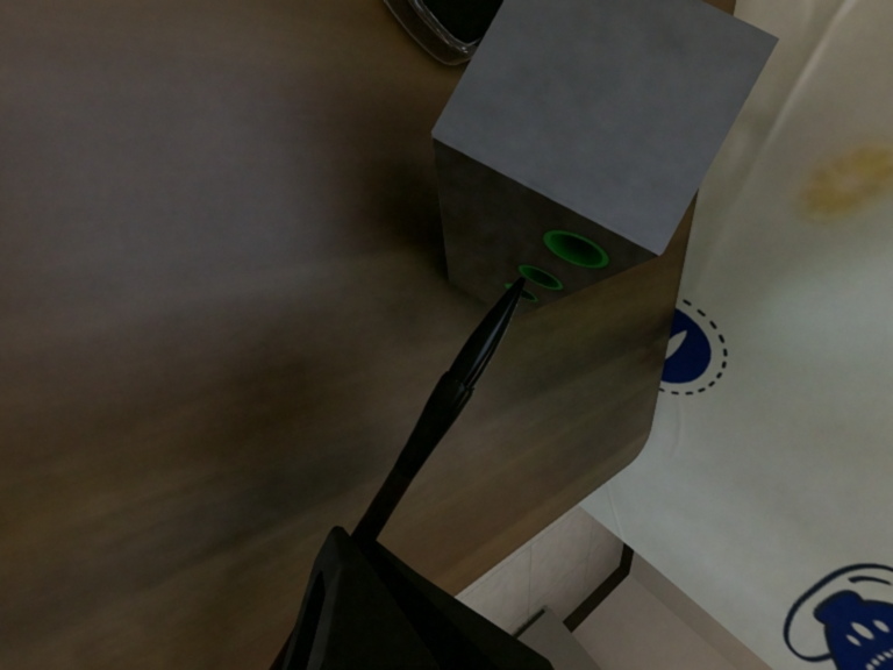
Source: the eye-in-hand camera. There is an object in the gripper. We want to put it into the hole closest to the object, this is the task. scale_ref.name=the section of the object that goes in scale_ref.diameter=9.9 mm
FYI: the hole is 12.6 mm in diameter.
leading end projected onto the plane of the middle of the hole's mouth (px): (528, 269)
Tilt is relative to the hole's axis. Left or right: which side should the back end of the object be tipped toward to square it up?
Right
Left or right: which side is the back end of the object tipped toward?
Left
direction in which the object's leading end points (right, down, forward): [0.52, -0.85, -0.08]
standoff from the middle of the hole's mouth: 2.8 mm
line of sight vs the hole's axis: 73°
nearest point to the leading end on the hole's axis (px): (535, 285)
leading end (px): (524, 276)
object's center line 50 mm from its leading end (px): (441, 411)
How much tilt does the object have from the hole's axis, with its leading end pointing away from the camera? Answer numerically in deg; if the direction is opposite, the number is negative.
-5
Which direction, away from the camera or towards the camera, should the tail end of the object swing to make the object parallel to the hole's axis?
towards
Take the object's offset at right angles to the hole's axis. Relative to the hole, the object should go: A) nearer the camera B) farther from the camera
B
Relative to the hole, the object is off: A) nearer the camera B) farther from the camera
A
